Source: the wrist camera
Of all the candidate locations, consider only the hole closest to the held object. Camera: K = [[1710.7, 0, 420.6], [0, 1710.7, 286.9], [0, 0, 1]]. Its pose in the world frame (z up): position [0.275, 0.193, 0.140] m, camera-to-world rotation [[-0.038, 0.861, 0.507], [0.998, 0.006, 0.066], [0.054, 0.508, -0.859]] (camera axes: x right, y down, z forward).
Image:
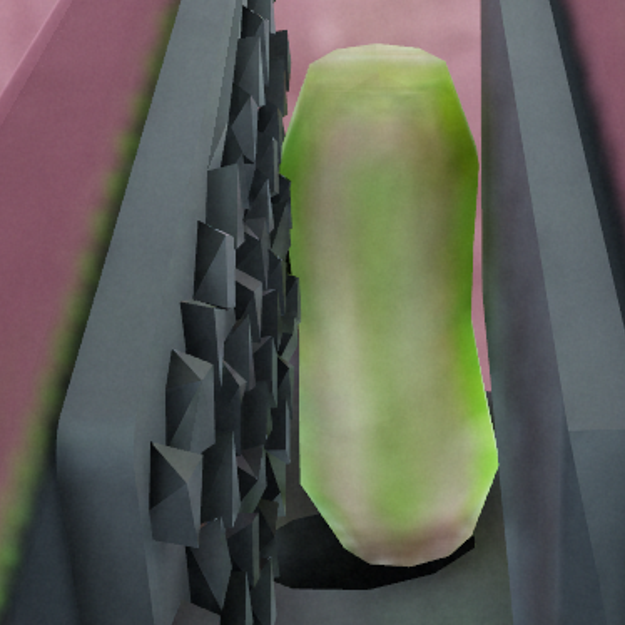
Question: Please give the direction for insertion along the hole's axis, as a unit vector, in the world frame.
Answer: [0.99, 0.13, 0.00]

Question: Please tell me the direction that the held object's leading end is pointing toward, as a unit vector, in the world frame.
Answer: [0.99, 0.13, -0.09]

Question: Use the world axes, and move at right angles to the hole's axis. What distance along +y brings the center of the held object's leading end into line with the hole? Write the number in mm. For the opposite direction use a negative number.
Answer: -2.8

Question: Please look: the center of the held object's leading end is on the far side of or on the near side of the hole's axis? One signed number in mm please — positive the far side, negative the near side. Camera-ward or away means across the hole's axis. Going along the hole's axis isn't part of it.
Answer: -0.6

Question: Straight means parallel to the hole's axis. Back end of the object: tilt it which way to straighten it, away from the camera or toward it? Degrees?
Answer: Away from the camera, 5°

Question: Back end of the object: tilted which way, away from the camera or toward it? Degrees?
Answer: Toward the camera, 5°

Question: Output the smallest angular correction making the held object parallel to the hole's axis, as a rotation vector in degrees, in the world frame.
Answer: [1, -5, 0]
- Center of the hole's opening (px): [362, 545]
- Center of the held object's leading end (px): [407, 531]
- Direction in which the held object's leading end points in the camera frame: [0.08, 0.80, 0.59]
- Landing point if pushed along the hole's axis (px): [409, 545]
